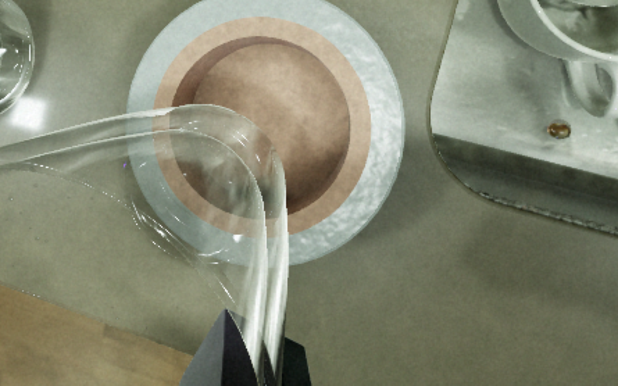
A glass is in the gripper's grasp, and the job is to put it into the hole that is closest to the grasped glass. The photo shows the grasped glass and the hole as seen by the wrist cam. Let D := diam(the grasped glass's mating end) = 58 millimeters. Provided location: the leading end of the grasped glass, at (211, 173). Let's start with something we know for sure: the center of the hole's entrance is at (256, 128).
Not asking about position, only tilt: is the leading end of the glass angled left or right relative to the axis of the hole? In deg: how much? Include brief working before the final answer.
Leading end at (211, 173)
50 mm back along its center line: (130, 272)
If it were straight, that would be at (152, 212)
The difference has a component of 26.2 px left
At about 4.4 px/mm, that's 26.2 / 4.4 = 6.0 mm
Its back end leans asin(6.0 / 50) = 7° that way, so its leading end points right
Final answer: 7° right
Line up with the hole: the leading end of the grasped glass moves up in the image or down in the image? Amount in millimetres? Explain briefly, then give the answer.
Leading end at (211, 173), hole at (256, 128)
Gap along the axis ≈ 11.5 mm
Pushed straight in, it lands at (220, 168)
Its miss has a component of 41.0 px down in the image
Scale that way ≈ 3.03 px/mm
Offset = 41.0 / 3.03 = 13.5 mm
Final answer: 13.5 mm up
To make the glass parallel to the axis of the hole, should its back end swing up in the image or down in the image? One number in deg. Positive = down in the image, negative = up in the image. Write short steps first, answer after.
Leading end at (211, 173)
50 mm back along its center line: (130, 272)
If it were straight, that would be at (152, 212)
The difference has a component of 65.9 px down in the image
At about 4.64 px/mm, that's 65.9 / 4.64 = 14.2 mm
Its back end leans asin(14.2 / 50) = 16° that way, so its leading end points up in the image
Final answer: -16
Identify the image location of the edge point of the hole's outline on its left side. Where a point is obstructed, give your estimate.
(169, 126)
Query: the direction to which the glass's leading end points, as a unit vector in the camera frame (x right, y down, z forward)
[0.32, -0.31, 0.90]
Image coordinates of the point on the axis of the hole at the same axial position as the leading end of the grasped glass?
(250, 130)
